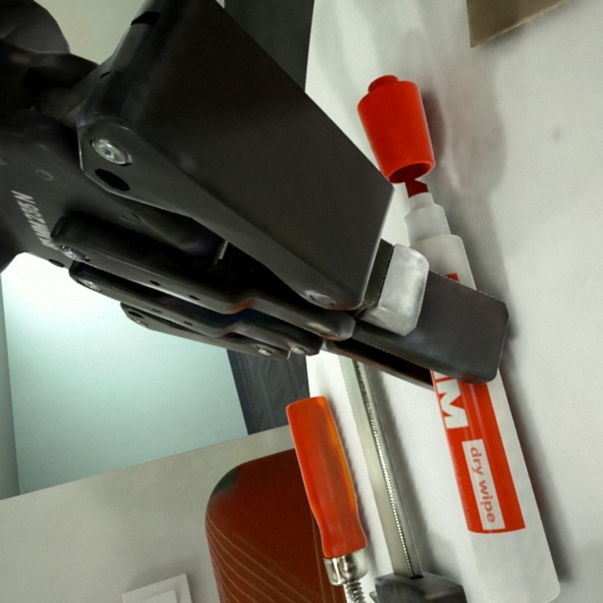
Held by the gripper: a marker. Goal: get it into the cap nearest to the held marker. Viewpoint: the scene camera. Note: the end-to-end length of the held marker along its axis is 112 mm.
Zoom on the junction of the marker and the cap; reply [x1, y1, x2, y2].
[350, 160, 500, 310]
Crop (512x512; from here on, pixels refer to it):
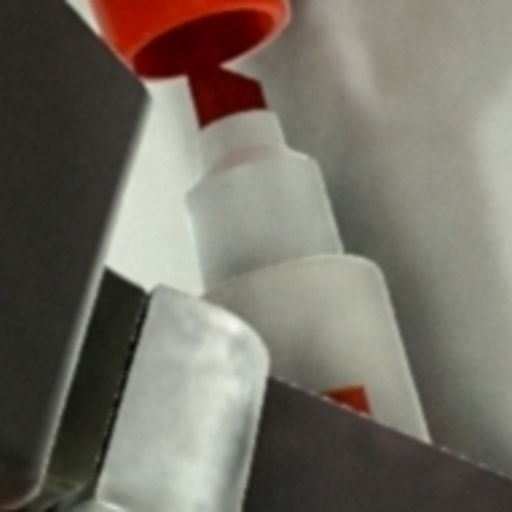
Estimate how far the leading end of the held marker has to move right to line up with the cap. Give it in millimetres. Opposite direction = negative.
0
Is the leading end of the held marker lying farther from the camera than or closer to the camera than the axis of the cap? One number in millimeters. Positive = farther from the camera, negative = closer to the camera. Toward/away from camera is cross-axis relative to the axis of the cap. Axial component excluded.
4
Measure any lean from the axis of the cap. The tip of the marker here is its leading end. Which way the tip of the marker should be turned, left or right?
It should be turned to the left.
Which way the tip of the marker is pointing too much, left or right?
It points too much to the right.
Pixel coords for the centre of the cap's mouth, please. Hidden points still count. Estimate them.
(201, 44)
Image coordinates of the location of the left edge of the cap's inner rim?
(130, 68)
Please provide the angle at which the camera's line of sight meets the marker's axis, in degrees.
69
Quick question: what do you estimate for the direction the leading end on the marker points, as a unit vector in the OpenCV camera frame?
[-0.20, -0.96, 0.20]
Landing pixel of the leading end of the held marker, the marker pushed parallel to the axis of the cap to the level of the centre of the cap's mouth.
(208, 59)
